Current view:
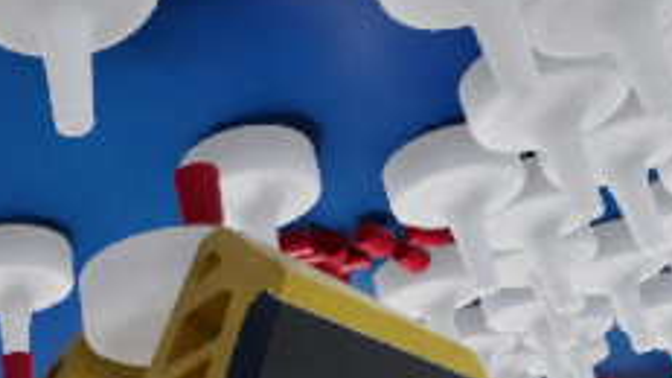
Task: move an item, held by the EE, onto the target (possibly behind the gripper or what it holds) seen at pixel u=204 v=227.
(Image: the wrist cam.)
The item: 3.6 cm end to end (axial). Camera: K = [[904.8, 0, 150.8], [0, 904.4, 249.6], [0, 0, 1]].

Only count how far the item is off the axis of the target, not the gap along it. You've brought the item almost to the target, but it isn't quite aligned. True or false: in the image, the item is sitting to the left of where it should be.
True

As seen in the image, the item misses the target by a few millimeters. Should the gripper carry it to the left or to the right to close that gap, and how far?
To the right, 6.0 mm

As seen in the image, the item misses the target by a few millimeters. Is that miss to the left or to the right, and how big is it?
To the left, 6.0 mm
